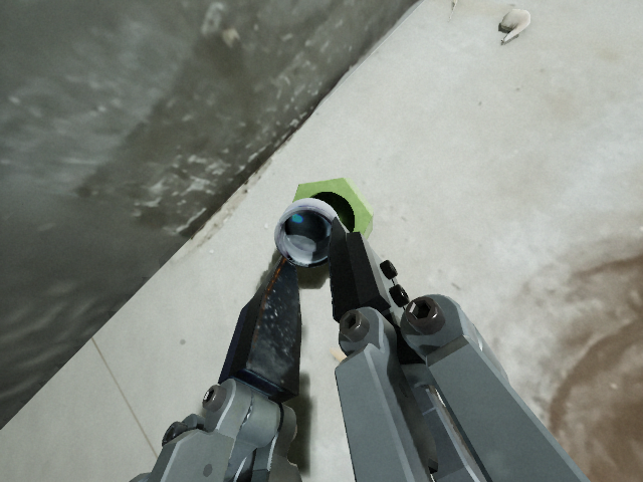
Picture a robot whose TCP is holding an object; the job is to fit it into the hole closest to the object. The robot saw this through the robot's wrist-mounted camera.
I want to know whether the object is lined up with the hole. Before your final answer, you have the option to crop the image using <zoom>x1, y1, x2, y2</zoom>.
<zoom>240, 130, 390, 280</zoom>
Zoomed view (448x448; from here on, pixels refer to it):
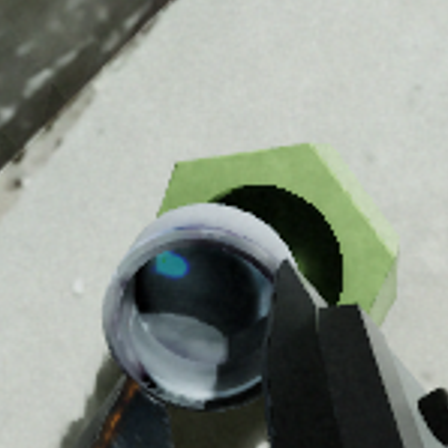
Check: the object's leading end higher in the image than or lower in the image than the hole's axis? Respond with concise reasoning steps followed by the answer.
Leading end at (210, 289), hole at (257, 271)
Gap along the axis ≈ 10.8 mm
Pushed straight in, it lands at (227, 277)
Its miss has a component of 7.3 px down in the image
Scale that way ≈ 5.47 px/mm
Offset = 7.3 / 5.47 = 1.3 mm
So: Lower
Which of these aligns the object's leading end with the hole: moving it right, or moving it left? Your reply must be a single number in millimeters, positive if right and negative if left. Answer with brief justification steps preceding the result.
Leading end at (210, 289), hole at (257, 271)
Gap along the axis ≈ 10.8 mm
Pushed straight in, it lands at (227, 277)
Its miss has a component of 30.4 px left
Scale that way ≈ 5.44 px/mm
Offset = 30.4 / 5.44 = 5.6 mm
So: 5.6
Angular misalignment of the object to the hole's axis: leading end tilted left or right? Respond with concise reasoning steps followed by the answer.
Leading end at (210, 289)
10 mm back along its center line: (203, 313)
If it were straight, that would be at (193, 301)
The difference has a component of 9.4 px right
At about 6.27 px/mm, that's 9.4 / 6.27 = 1.5 mm
Its rear end leans asin(1.5 / 10) = 9° that way, so its leading end points left
So: Left
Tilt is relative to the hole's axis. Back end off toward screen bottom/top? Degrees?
Toward screen bottom, 11°
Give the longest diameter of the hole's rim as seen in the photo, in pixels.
171
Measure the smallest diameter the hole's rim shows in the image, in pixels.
165
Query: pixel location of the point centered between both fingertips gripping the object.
(219, 326)
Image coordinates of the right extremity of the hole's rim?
(344, 275)
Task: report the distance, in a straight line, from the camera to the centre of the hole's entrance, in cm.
12.9 cm
